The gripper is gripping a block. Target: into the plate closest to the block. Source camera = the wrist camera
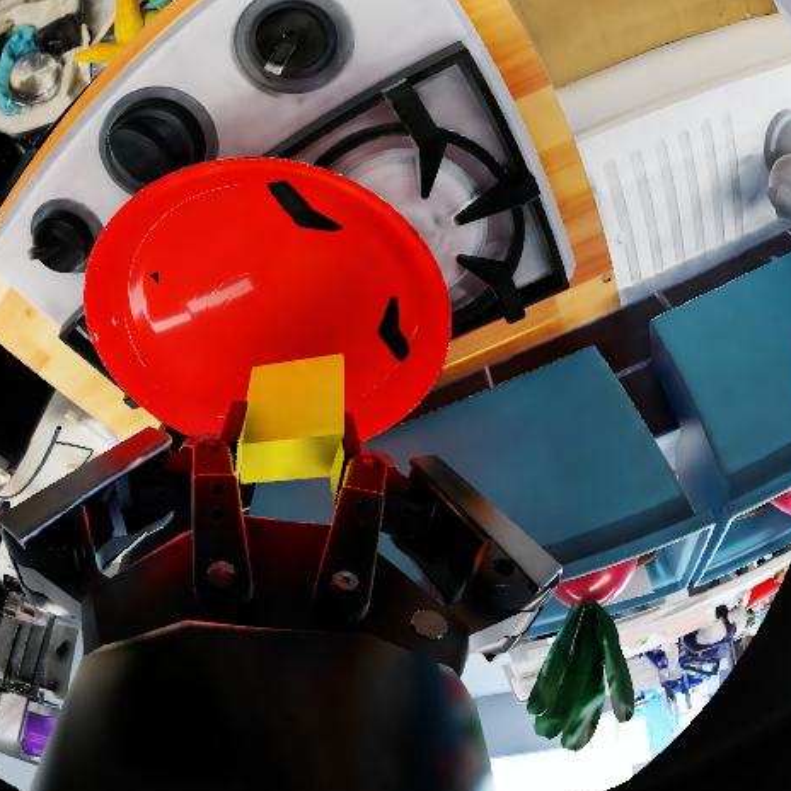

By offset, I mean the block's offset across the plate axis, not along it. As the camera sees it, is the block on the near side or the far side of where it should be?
the near side

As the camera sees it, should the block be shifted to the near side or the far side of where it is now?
the far side

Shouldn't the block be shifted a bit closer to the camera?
No

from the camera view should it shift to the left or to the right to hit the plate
to the left

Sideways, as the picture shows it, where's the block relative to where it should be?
Too far right

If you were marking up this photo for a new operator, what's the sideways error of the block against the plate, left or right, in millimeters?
Right, 18.6 mm
